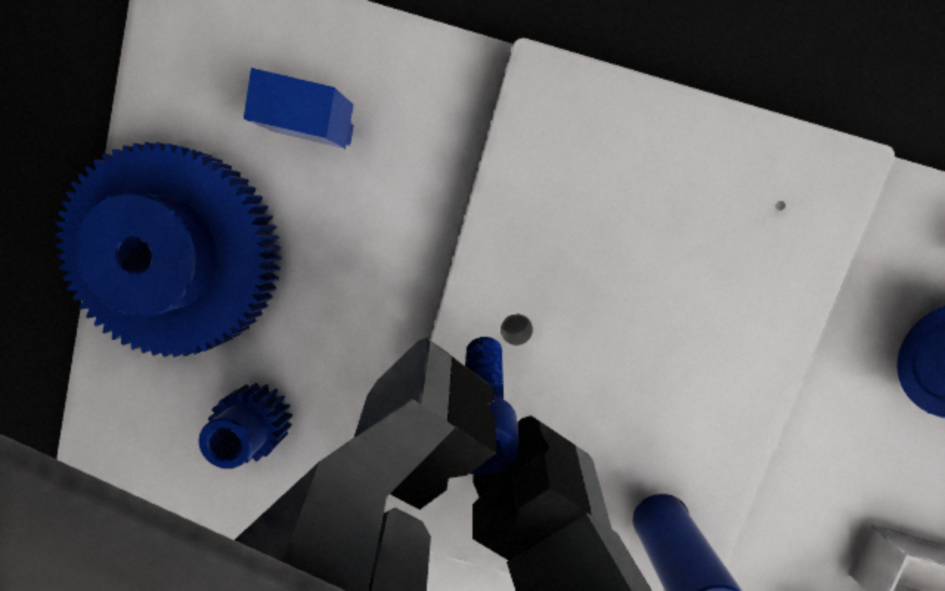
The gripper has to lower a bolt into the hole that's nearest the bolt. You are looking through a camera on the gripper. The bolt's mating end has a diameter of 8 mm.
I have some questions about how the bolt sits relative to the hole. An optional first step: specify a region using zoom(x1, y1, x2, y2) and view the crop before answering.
zoom(410, 260, 580, 430)
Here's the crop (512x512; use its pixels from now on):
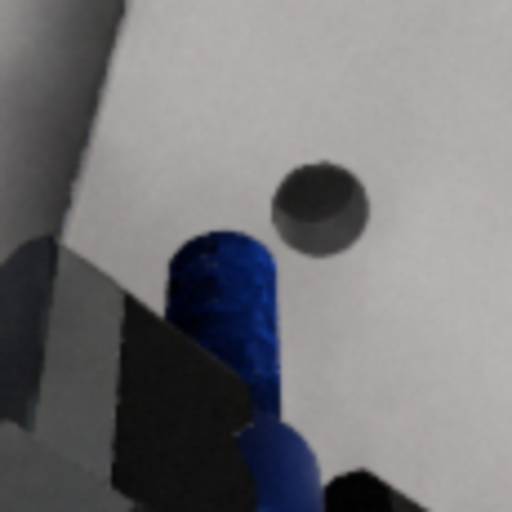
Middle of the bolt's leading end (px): (222, 271)
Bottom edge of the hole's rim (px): (319, 256)
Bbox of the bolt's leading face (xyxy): [168, 228, 276, 314]
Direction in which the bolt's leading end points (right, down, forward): [0.03, -0.52, 0.85]
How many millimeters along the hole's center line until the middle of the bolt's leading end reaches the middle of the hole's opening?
Unclear when looking along the axis: roughly 26 to 40 mm. A look from the side would help.
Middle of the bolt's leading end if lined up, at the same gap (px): (344, 295)
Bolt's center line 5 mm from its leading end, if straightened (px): (221, 290)
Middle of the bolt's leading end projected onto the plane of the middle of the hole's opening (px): (224, 191)
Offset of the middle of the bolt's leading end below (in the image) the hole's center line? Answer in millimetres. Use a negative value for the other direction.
-1.7
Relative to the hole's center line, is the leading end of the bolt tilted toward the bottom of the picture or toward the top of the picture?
Up
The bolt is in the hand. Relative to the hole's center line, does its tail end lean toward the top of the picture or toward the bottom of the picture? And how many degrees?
23 degrees down
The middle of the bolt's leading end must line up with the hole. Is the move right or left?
Right
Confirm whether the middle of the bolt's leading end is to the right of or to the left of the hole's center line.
Left
